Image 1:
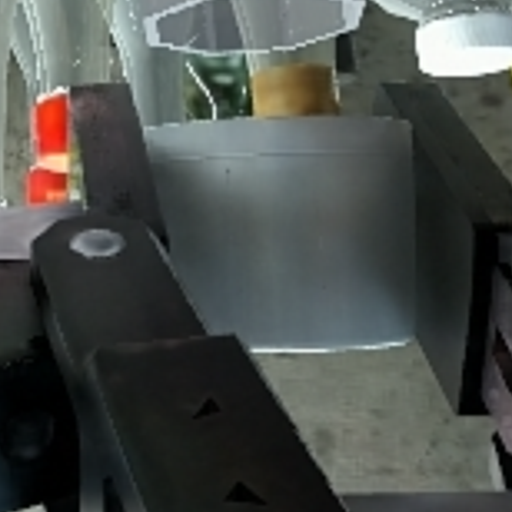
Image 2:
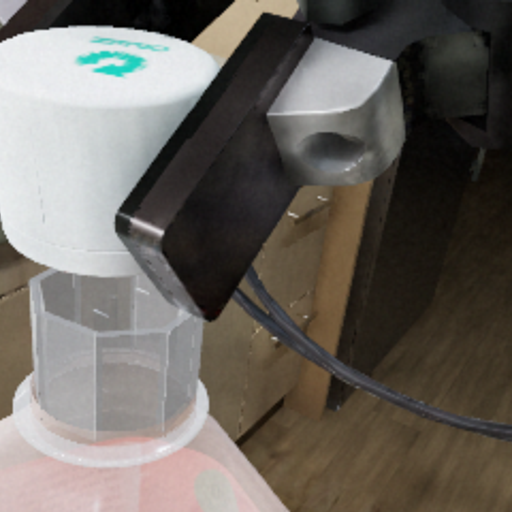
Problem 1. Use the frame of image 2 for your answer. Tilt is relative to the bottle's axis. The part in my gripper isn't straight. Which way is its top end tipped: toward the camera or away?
Toward the camera.
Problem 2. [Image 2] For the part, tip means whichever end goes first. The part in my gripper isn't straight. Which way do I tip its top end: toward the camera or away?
Away from the camera.
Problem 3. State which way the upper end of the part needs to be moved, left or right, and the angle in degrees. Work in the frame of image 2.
Right, 6 degrees
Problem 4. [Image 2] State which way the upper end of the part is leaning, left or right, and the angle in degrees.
Left, 6 degrees
